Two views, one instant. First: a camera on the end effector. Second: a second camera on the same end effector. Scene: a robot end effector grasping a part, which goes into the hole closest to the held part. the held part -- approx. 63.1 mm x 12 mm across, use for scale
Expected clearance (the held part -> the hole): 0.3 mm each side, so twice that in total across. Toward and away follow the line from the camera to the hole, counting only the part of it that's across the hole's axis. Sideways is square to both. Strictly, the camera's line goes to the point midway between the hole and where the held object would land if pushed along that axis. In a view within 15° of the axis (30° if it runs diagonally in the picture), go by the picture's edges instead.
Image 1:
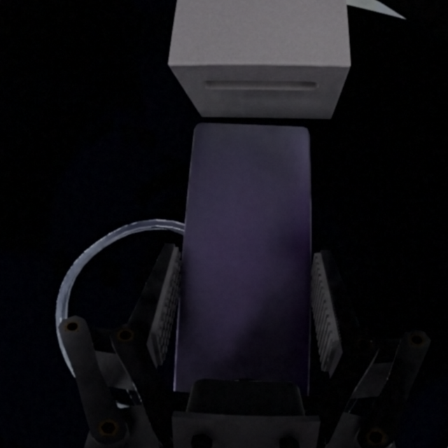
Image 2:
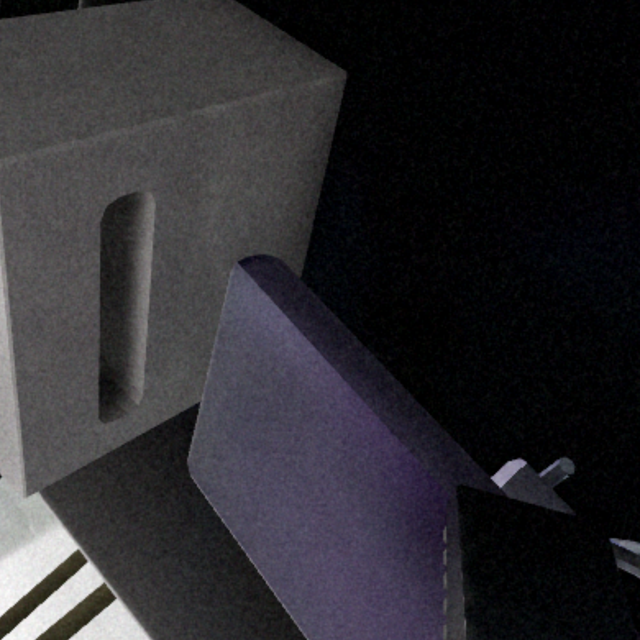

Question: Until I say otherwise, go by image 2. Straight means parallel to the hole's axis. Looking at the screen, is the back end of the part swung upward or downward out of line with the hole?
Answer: downward
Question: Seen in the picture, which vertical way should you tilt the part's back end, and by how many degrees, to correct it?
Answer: Up, 8°
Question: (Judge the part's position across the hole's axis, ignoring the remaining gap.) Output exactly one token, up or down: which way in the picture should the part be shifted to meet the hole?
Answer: down
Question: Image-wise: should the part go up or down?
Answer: Down
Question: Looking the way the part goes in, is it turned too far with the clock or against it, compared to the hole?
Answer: With it
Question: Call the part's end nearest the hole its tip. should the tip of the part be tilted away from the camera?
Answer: no
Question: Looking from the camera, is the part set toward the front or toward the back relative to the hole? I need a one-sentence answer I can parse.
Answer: It is set toward the back.
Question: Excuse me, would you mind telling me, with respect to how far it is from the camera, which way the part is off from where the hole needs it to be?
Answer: Too far from the camera
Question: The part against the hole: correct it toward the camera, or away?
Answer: toward the camera
